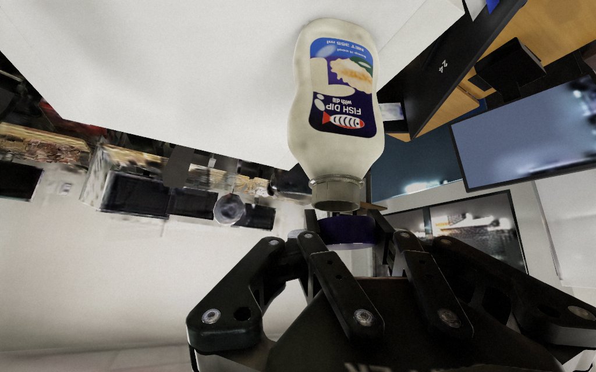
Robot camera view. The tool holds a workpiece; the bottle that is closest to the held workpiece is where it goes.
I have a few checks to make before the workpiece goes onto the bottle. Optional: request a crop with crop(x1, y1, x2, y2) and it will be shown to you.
crop(270, 150, 410, 290)
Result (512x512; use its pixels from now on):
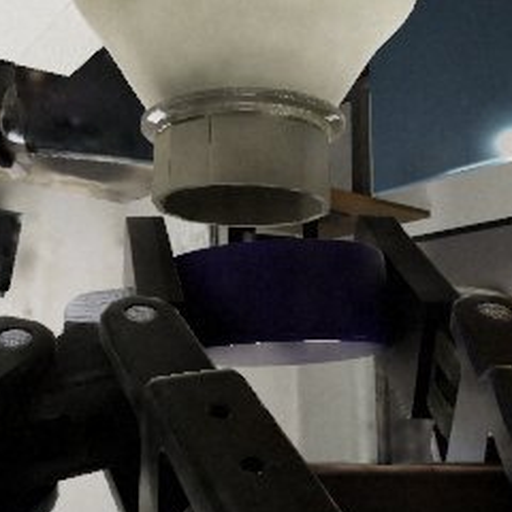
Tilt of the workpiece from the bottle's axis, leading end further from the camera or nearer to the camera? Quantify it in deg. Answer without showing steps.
1 deg further
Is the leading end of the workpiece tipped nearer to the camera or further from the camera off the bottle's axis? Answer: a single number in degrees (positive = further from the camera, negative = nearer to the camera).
1
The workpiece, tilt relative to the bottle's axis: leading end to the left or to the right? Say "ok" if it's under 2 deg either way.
Left
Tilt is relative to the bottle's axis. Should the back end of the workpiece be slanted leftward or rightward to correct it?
It should be slanted leftward.
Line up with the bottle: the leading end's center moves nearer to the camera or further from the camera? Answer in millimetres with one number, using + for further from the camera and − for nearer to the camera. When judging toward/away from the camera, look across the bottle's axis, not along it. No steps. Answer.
6.1
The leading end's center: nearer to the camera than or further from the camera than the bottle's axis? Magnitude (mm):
6.1 mm nearer
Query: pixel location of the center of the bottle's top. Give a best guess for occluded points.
x=240, y=207
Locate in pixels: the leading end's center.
x=268, y=262
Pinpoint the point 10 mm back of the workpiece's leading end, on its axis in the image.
x=273, y=316
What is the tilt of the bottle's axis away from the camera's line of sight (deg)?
76
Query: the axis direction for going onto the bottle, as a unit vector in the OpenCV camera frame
[0.07, -0.94, 0.33]
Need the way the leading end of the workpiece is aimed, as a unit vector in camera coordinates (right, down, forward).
[-0.01, -0.93, 0.36]
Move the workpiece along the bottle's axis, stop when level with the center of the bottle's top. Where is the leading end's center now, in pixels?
x=268, y=200
